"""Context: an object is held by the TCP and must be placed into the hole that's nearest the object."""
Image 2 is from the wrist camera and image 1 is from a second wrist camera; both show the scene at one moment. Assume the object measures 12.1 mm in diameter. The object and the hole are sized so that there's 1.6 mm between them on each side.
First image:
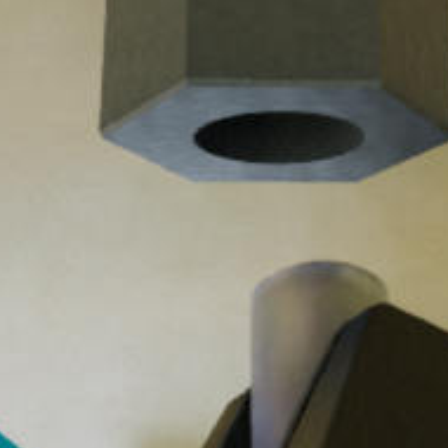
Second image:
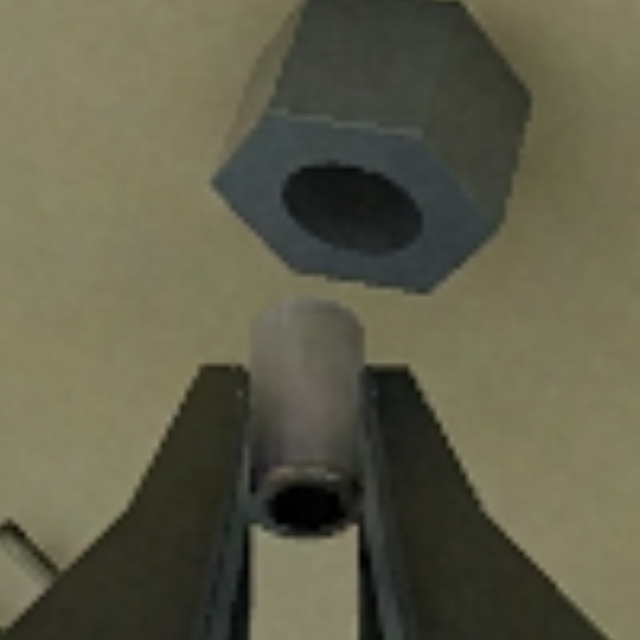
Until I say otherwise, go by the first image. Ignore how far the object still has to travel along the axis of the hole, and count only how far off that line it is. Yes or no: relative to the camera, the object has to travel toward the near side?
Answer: Yes
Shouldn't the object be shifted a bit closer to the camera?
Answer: Yes
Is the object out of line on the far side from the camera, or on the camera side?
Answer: On the far side from the camera, 5 mm.
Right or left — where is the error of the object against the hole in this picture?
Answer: Right
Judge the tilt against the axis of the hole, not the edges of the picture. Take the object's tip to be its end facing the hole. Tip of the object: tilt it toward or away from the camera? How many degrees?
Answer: Toward, 17°
